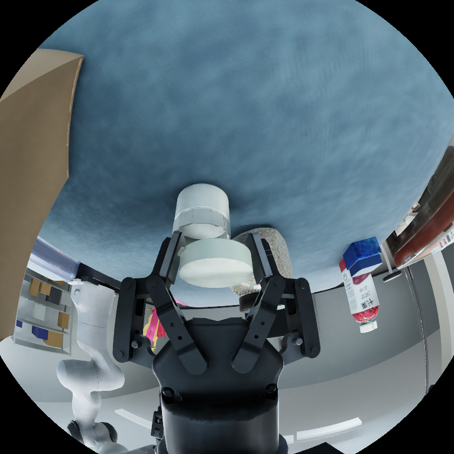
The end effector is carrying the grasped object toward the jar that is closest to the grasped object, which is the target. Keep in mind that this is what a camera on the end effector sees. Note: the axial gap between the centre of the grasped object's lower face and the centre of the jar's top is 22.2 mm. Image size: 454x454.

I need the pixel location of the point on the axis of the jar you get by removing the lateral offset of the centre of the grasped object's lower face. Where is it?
(200, 262)

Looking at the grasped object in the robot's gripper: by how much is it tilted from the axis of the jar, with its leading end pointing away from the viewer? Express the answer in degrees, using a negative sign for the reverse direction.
5

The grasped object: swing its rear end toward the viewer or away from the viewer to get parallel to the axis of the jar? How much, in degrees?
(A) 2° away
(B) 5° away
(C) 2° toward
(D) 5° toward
B

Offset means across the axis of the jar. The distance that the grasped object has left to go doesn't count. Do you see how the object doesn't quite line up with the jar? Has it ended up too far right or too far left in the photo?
It's ended up too far right.

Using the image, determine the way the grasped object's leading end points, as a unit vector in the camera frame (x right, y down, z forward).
[-0.05, -0.79, 0.61]

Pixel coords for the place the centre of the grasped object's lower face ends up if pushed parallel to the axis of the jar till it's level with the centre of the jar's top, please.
(215, 232)

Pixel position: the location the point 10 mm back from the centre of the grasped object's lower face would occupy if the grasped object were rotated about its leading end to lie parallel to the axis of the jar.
(215, 269)

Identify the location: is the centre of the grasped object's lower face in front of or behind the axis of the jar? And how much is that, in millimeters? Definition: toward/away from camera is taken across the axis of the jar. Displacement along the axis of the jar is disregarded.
12 mm in front

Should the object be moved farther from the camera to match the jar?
Yes

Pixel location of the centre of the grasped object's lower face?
(215, 257)

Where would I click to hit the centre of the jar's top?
(201, 239)
